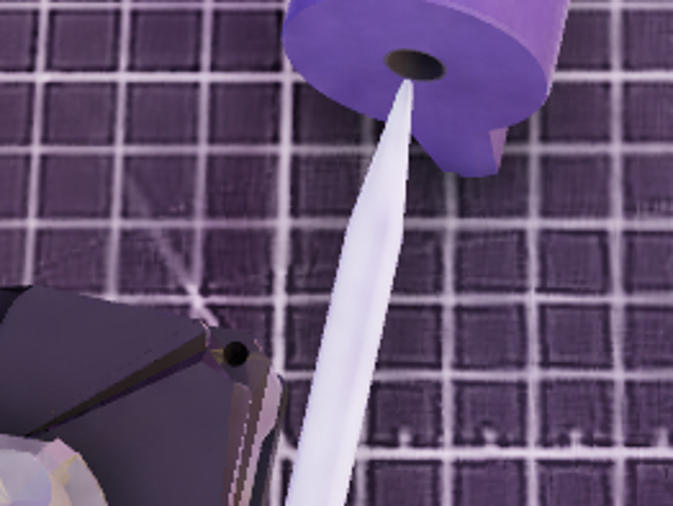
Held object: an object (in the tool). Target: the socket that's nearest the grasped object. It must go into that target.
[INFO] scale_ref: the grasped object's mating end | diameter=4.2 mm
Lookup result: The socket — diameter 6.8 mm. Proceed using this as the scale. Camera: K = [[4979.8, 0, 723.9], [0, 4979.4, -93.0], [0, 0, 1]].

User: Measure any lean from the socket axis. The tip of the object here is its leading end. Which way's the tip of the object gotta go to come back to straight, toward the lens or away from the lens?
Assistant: Away

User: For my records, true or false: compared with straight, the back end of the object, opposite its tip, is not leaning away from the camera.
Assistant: False

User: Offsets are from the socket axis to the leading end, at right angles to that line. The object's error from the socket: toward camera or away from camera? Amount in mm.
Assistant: Toward camera, 2 mm.

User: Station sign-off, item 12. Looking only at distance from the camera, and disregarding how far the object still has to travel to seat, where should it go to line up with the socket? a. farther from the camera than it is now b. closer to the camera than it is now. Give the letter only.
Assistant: a
